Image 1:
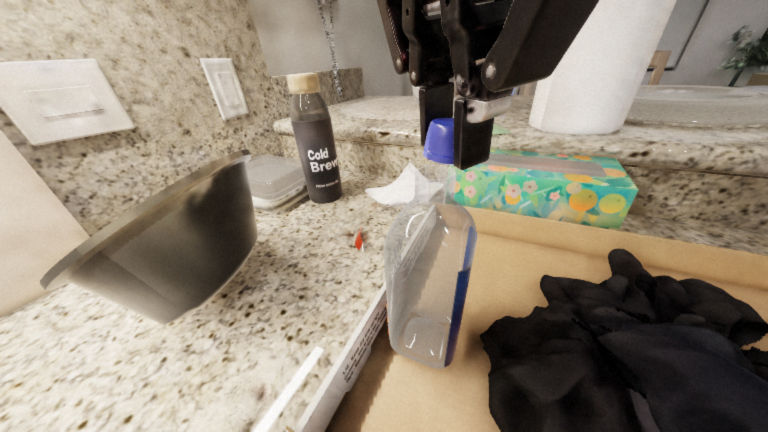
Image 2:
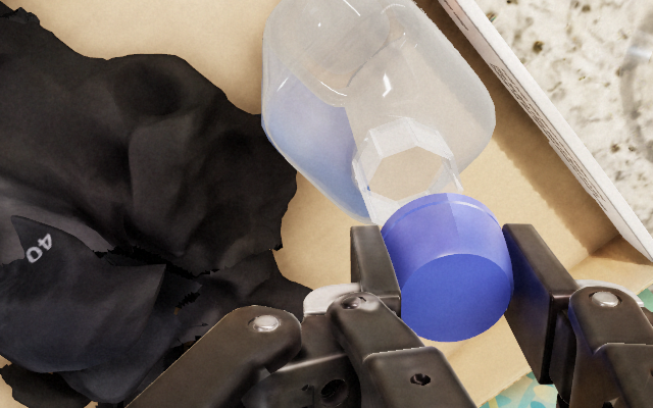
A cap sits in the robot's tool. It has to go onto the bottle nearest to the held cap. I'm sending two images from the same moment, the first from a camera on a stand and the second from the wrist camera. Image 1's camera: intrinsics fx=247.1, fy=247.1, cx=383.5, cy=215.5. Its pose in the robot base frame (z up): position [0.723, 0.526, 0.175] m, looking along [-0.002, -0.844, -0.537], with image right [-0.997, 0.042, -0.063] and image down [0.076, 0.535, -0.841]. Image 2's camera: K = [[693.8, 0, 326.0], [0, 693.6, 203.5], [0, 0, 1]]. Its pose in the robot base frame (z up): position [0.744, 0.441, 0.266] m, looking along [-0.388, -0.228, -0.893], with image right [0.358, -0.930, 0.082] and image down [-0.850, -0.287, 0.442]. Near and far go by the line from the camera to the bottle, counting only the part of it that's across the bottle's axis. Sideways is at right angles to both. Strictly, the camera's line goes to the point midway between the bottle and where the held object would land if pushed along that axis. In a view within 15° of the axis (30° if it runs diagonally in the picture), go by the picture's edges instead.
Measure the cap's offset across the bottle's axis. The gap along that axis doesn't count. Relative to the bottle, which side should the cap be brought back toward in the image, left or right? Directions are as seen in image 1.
Left
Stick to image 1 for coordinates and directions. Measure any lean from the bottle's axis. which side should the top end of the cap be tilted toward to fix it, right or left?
left
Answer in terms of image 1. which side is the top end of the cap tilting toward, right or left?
right
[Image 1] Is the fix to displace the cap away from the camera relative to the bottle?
No
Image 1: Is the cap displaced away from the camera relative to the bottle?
Yes
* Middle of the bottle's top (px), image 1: (435,172)
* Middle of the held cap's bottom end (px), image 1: (447,156)
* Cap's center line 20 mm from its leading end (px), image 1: (452,124)
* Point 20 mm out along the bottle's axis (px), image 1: (436,139)
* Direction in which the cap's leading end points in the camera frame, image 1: [-0.02, 0.84, 0.54]
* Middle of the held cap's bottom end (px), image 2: (437,245)
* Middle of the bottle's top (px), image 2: (412,189)
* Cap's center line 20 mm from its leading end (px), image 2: (453,295)
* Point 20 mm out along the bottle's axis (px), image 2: (429,227)
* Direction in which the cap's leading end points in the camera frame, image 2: [-0.04, -0.51, 0.86]
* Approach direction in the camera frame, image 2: [-0.08, -0.44, 0.89]
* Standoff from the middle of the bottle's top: 5.4 mm
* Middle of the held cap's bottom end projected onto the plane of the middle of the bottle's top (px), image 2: (432,235)
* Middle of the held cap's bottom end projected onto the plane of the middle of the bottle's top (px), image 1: (447,164)
